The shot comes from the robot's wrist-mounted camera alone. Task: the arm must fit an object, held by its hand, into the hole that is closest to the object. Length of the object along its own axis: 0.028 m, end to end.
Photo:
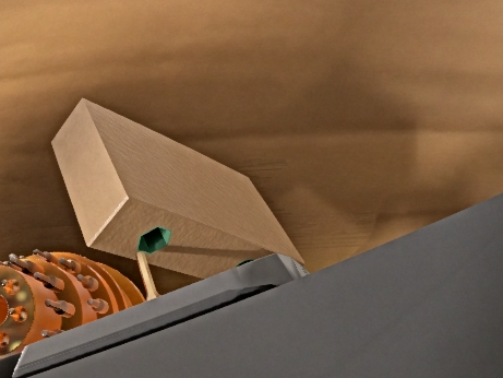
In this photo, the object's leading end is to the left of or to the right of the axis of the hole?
Left

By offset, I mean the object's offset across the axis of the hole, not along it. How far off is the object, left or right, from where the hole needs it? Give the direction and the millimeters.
4 mm left

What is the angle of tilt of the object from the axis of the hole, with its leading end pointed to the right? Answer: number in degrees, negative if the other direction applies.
+6.5

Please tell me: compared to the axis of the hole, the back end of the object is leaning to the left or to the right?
Left

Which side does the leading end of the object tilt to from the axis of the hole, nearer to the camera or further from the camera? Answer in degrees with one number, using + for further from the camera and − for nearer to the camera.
-20.3

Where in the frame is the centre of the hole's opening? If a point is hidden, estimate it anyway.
(154, 240)

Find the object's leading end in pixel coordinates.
(139, 251)

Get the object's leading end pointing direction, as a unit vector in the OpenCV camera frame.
[-0.28, -0.91, 0.31]

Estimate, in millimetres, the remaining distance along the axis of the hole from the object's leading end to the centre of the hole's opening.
1 mm

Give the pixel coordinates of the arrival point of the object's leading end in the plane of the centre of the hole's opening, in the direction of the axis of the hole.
(137, 247)

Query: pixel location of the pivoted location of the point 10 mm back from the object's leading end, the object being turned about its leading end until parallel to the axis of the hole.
(154, 287)
